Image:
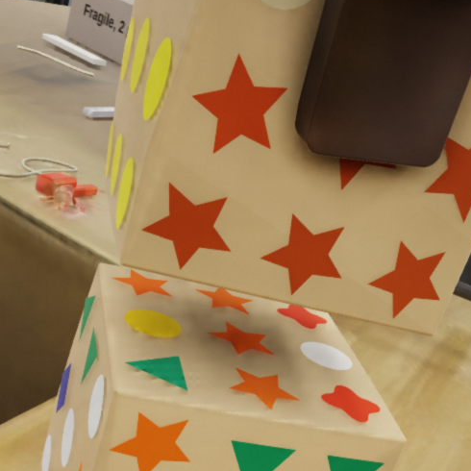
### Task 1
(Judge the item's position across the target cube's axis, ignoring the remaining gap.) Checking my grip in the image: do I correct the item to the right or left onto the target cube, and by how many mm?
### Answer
Right, 3.7 mm
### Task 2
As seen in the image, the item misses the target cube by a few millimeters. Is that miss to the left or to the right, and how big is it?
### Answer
To the left, 3.7 mm
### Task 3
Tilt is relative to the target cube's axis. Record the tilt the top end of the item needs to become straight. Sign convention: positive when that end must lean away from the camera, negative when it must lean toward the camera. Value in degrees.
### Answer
-4°
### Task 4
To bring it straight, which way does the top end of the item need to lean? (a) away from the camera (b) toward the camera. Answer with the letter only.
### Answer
b
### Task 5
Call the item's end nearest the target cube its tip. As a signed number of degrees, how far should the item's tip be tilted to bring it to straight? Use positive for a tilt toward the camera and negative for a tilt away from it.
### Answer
-4°
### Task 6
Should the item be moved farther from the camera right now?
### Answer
Yes
